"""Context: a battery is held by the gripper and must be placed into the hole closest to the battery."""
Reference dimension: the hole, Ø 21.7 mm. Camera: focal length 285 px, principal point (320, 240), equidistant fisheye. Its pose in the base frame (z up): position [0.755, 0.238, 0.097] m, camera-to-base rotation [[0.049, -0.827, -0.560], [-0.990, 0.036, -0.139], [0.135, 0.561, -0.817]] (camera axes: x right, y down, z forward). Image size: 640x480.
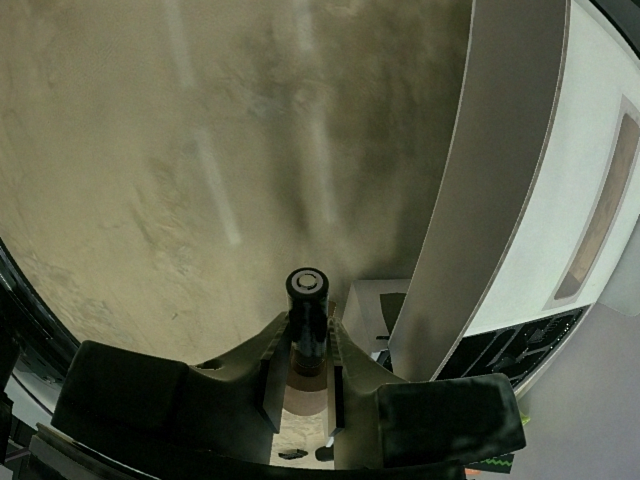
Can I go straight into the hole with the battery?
No. Tilt the battery's rear end 5° right and 6° away from the camera, pivoting on its leading end. Then slide it straight in.

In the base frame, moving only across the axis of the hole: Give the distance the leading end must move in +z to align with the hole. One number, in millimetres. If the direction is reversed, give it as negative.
-0.3

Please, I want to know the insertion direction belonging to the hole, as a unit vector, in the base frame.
[-1.00, 0.07, 0.00]

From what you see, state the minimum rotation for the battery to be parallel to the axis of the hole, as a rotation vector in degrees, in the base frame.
[0, 5, -6]

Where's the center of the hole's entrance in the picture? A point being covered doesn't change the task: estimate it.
(308, 362)

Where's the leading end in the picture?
(309, 355)

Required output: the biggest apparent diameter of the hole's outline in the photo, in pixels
35

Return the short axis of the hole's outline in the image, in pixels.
29

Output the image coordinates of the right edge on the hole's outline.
(326, 364)

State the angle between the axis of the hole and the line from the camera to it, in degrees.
32

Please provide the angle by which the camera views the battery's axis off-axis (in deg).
28

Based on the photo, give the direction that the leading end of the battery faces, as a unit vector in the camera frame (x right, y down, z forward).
[-0.02, 0.78, 0.63]

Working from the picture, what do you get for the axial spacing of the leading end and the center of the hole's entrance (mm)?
8.7

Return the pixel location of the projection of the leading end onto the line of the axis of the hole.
(309, 354)

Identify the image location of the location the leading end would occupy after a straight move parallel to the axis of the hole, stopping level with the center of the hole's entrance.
(308, 362)
